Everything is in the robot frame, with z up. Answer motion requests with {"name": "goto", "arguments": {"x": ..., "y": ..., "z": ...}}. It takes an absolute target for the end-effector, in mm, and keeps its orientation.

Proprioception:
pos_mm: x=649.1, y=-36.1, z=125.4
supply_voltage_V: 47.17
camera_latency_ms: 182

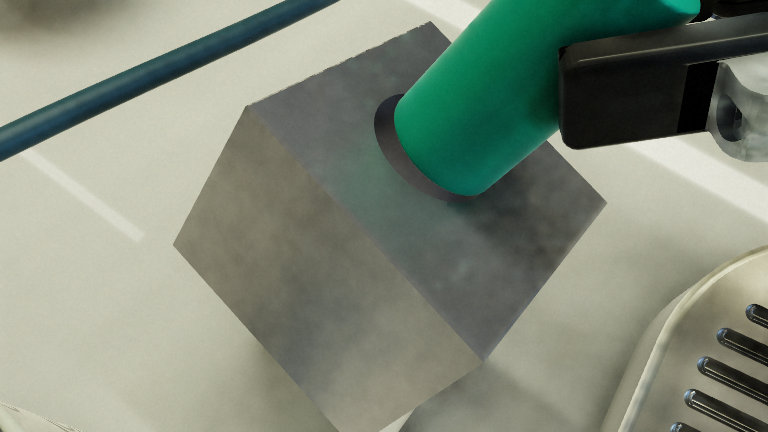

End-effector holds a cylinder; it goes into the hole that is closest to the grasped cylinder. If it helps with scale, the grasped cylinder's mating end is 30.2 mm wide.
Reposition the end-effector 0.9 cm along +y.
{"name": "goto", "arguments": {"x": 649.1, "y": -27.1, "z": 125.4}}
